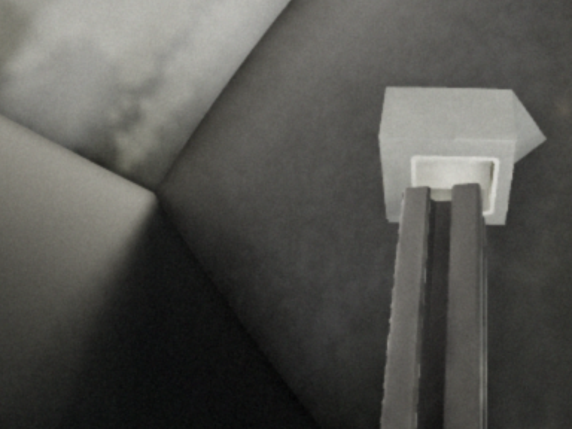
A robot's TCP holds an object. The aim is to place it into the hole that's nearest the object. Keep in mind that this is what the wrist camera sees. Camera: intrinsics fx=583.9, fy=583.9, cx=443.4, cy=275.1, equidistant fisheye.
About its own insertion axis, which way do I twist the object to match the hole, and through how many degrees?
Clockwise, through 8 degrees.
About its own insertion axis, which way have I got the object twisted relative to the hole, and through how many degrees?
Counterclockwise, through 8 degrees.
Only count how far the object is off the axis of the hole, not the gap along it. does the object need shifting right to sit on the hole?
yes
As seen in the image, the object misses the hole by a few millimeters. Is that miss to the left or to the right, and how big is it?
To the left, 3 mm
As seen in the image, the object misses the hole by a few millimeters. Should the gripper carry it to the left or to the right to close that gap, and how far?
To the right, 3 mm
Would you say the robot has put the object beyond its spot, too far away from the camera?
No
